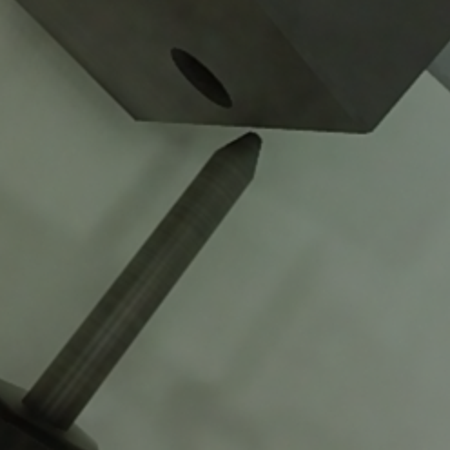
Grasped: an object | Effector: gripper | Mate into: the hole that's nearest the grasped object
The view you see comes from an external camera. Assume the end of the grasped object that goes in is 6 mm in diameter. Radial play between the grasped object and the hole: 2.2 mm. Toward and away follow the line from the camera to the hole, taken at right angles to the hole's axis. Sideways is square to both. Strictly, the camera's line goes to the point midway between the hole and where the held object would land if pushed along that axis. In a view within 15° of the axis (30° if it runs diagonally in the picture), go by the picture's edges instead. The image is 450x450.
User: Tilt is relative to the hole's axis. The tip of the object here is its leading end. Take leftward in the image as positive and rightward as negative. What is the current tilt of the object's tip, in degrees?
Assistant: 5°

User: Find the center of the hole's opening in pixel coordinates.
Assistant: (201, 78)

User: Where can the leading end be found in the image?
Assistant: (256, 135)

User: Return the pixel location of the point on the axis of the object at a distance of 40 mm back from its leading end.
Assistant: (45, 415)

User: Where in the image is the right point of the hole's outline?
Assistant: (231, 107)

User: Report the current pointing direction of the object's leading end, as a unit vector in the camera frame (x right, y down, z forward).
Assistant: [0.54, -0.77, 0.35]

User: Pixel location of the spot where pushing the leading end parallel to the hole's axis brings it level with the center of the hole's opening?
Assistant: (259, 132)
